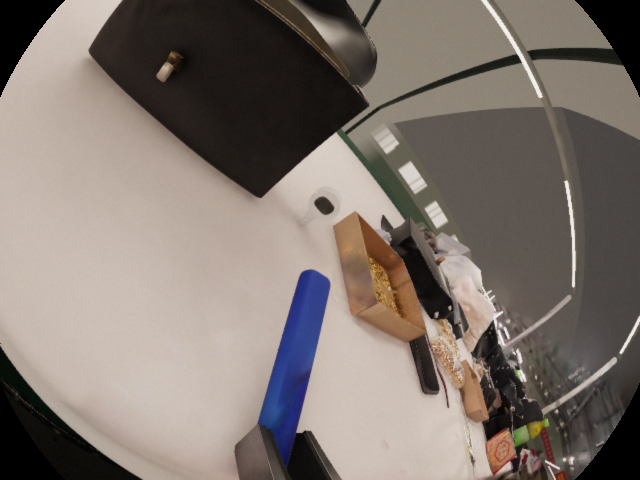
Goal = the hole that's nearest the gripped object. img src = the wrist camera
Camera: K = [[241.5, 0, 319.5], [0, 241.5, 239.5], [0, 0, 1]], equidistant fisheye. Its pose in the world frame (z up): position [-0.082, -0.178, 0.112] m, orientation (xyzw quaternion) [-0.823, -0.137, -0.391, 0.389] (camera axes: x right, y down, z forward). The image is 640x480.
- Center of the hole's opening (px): [324, 205]
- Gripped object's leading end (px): [316, 273]
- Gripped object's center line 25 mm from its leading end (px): [306, 311]
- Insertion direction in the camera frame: [0.15, -0.44, 0.89]

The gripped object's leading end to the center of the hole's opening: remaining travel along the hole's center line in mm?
Hard to tell from this far: roughly 113 to 139 mm. A closer look would help.
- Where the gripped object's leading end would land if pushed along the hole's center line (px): [335, 209]

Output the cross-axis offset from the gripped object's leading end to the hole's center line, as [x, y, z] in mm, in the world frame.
[-9.2, 3.3, -6.9]

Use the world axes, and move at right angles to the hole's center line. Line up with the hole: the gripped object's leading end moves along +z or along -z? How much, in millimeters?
6.9 mm -z

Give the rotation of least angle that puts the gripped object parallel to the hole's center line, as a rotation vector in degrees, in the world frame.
[-20, 7, -17]

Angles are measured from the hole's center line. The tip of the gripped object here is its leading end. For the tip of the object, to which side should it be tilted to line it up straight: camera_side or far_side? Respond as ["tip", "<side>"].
["tip", "far_side"]

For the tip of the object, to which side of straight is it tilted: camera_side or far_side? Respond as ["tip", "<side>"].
["tip", "camera_side"]
